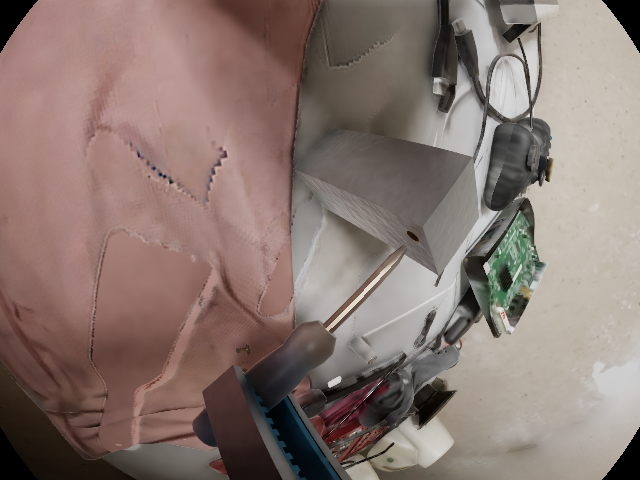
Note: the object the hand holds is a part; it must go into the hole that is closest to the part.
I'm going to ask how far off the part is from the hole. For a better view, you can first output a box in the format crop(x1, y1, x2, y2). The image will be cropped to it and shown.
crop(340, 220, 440, 320)
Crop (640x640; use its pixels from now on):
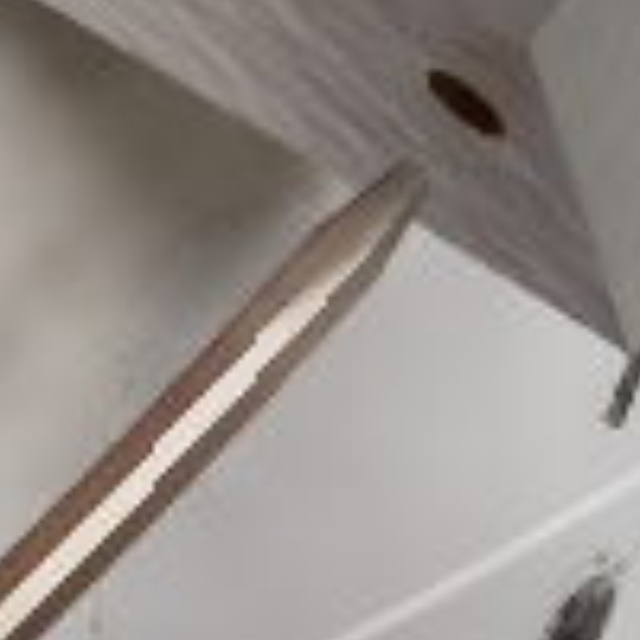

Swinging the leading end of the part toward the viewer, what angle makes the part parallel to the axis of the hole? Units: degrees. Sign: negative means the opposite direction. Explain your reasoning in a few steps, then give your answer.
If it were straight, the part would be seen about 74° from end-on
It's seen about 72° from end-on
Its rear end leans 74 - 72 = 2° toward the viewer, so its leading end points away from the viewer
=> 2

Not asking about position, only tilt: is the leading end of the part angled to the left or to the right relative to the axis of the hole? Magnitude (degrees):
Right, 2 degrees

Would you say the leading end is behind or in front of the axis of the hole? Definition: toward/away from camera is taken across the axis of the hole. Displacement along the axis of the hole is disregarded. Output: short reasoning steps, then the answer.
Leading end at (421, 169), hole at (465, 104)
Gap along the axis ≈ 1.4 mm
Pushed straight in, it lands at (438, 147)
Its miss has a component of 50.7 px away from the viewer
Scale that way ≈ 6.26 px/mm
Offset = 50.7 / 6.26 = 8.1 mm
=> Behind

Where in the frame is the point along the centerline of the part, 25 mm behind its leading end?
(81, 536)

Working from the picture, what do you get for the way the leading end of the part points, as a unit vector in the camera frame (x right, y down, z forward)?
[0.70, -0.71, 0.09]

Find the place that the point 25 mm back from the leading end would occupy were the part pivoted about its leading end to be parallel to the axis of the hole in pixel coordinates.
(97, 550)

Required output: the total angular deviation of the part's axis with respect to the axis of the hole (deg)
3 degrees
